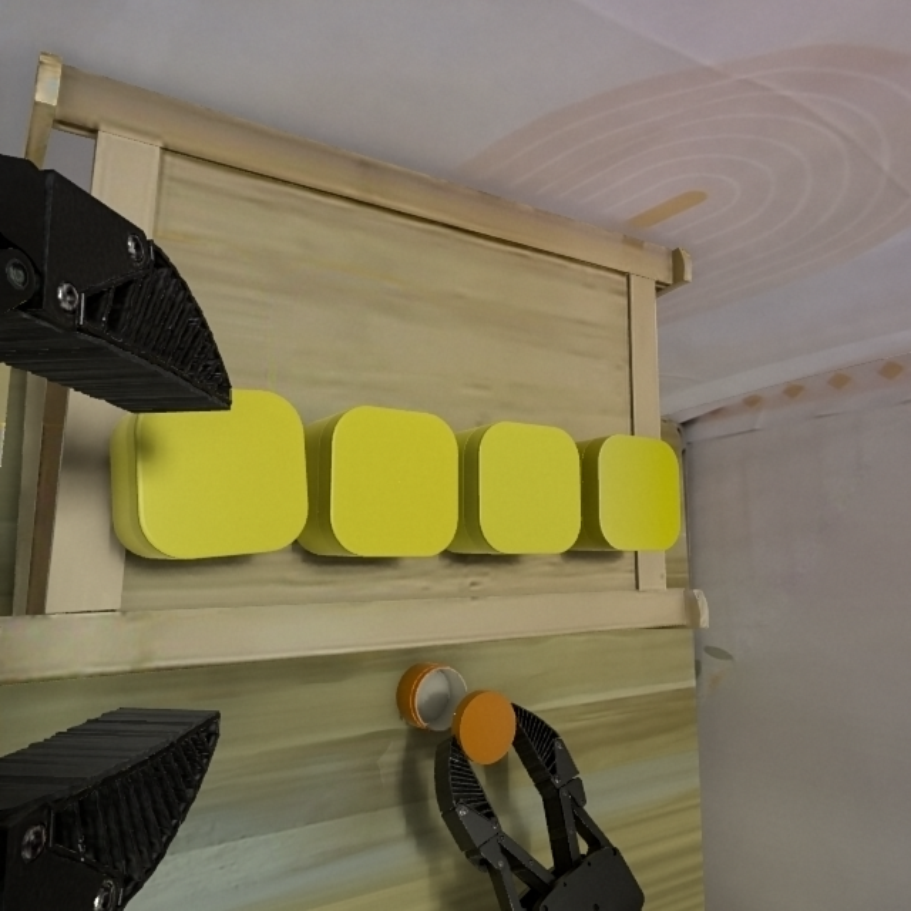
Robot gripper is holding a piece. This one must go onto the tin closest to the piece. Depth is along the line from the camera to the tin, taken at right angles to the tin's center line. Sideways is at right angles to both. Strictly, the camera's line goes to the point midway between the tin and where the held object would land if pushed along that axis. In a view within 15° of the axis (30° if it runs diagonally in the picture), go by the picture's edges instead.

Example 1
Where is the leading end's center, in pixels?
[480, 725]

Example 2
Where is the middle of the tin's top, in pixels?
[442, 699]

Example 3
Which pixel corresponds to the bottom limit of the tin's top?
[433, 731]

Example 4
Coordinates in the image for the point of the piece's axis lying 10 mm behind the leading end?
[487, 727]

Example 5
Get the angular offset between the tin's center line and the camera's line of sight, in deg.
33.9

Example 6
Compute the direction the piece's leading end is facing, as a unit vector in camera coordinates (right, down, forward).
[-0.56, 0.12, 0.82]

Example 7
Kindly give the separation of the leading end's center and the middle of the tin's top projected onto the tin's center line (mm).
43.5

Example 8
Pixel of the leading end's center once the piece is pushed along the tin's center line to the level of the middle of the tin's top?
[448, 715]

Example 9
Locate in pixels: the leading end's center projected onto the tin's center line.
[473, 707]

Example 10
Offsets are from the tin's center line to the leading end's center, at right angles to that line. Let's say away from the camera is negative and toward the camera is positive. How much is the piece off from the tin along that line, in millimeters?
-10.0 mm

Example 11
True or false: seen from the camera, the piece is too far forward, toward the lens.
False

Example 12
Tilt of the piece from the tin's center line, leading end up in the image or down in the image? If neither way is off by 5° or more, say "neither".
neither
